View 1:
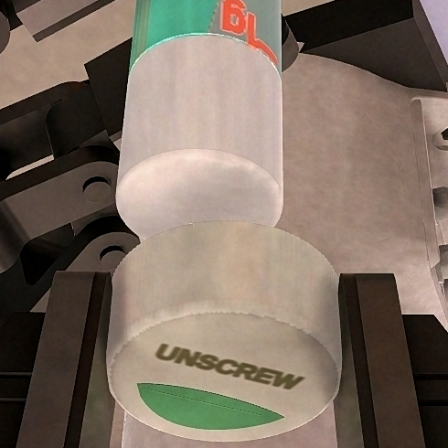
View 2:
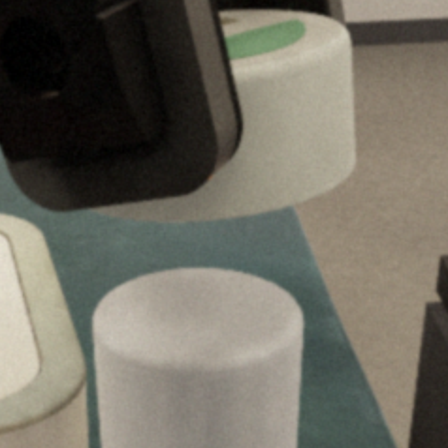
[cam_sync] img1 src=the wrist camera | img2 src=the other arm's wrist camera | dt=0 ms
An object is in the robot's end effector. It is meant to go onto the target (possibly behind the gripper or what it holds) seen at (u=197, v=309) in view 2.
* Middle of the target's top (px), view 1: [199, 209]
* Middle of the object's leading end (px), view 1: [225, 296]
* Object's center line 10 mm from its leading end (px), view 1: [224, 356]
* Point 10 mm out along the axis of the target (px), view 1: [196, 266]
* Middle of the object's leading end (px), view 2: [210, 171]
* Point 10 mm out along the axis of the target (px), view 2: [196, 227]
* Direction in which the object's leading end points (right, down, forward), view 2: [0.09, 0.83, 0.55]
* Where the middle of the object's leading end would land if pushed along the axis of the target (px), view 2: [211, 293]
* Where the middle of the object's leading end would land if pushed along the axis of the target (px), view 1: [228, 210]
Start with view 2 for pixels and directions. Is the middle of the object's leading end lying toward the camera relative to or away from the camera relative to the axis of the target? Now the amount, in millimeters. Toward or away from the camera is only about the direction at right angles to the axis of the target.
Away, 4.0 mm
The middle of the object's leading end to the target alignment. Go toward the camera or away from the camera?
Toward
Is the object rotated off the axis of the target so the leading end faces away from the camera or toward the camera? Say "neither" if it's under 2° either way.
Toward
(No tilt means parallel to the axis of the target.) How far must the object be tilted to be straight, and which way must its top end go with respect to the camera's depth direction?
2.8 degrees, top end toward the camera
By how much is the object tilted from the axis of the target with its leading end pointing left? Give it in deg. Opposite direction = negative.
-4.7
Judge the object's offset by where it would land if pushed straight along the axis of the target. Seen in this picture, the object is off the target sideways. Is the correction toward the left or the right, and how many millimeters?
Toward the left, 1.6 mm
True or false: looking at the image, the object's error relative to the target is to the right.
True
